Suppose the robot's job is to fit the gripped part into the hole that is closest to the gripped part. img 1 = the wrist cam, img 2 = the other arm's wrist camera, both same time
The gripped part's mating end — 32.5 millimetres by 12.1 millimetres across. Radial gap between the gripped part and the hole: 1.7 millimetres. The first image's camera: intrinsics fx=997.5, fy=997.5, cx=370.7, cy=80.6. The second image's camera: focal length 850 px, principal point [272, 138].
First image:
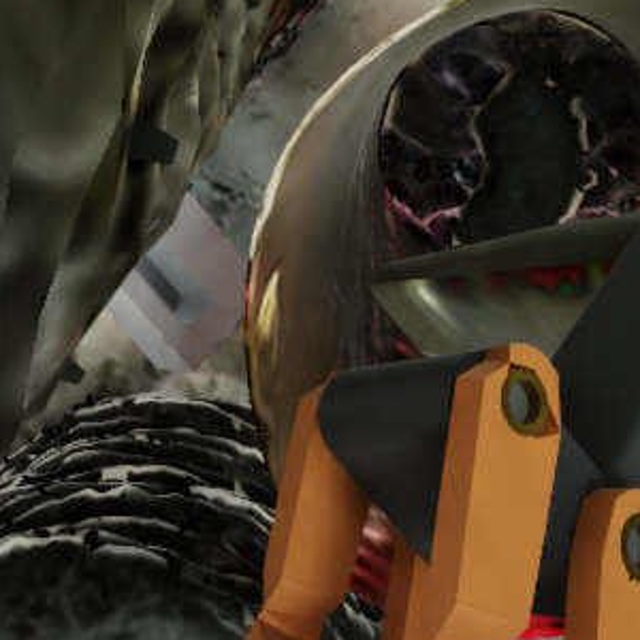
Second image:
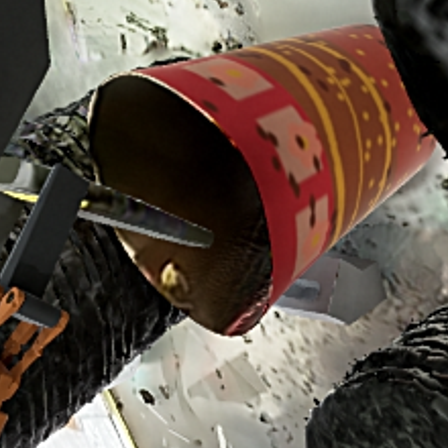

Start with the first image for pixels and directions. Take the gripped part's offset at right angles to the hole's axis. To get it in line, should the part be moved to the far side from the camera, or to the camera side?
To the camera side, 6.8 mm.
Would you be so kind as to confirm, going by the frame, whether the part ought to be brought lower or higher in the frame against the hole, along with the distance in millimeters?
Higher, 10.6 mm
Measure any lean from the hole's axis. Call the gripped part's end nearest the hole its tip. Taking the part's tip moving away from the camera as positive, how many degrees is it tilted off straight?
5.7°
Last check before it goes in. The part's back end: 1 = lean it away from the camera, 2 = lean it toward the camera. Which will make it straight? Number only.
1
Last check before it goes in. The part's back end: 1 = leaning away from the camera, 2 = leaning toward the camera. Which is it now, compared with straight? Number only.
2
